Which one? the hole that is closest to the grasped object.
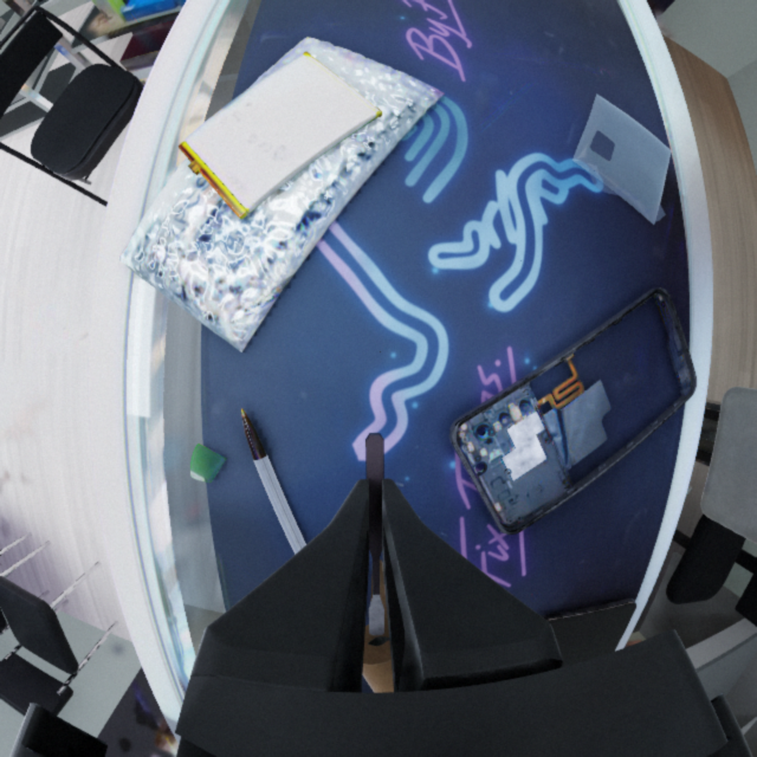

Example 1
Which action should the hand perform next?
Swing the grasped object's tail end 16° left and 10° away from the camera, pivoting on its leading end. Shift the grasped object 2.1 mm towards the camera. Then push it straight in.

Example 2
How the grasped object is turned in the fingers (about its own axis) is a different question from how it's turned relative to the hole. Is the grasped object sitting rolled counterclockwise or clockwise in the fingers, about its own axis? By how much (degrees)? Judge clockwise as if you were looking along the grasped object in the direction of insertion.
Unclear from this view: probably between 10° clockwise and 19° counterclockwise. A closer look or another angle would help.

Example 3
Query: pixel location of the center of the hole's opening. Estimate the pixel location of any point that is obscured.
(378, 641)

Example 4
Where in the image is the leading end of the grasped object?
(376, 635)

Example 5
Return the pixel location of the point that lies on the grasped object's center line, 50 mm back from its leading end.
(375, 541)

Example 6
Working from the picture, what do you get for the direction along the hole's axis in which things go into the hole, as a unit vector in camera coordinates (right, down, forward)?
[0.32, 0.94, 0.10]

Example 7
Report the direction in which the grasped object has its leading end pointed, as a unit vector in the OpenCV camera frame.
[0.00, 0.98, 0.17]

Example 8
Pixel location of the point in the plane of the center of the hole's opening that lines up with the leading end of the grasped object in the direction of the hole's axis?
(378, 637)
